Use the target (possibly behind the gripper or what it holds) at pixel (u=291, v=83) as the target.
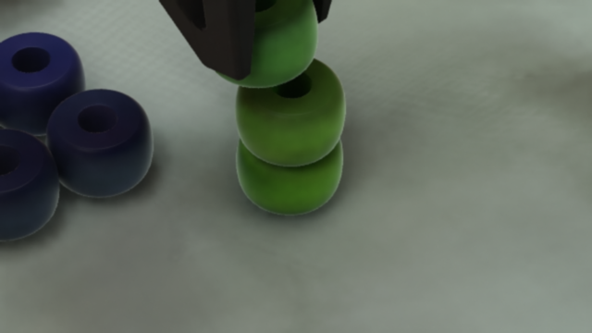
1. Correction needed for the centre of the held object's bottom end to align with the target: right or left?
Right
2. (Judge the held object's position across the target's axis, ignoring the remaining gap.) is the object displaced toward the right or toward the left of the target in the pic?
toward the left
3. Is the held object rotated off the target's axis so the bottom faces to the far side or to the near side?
Near side
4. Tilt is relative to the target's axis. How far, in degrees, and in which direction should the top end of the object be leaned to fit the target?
7° to the right
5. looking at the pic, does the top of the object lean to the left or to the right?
left
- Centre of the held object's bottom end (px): (263, 58)
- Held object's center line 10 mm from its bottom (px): (259, 26)
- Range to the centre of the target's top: 36.8 cm
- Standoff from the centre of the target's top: 8.6 mm
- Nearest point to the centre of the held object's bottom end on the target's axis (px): (292, 58)
